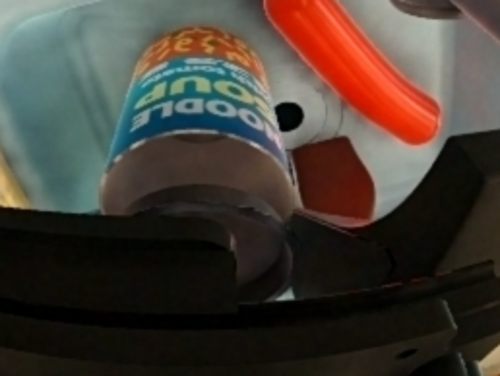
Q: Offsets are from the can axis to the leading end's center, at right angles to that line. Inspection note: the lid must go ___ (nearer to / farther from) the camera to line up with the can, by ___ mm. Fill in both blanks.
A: Nearer to, 17.2 mm

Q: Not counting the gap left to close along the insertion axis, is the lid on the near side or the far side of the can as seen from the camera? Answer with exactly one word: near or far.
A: far

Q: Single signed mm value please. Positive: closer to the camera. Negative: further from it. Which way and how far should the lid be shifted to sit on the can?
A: 17.2

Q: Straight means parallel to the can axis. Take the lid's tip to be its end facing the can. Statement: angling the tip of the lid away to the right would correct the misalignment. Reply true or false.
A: true
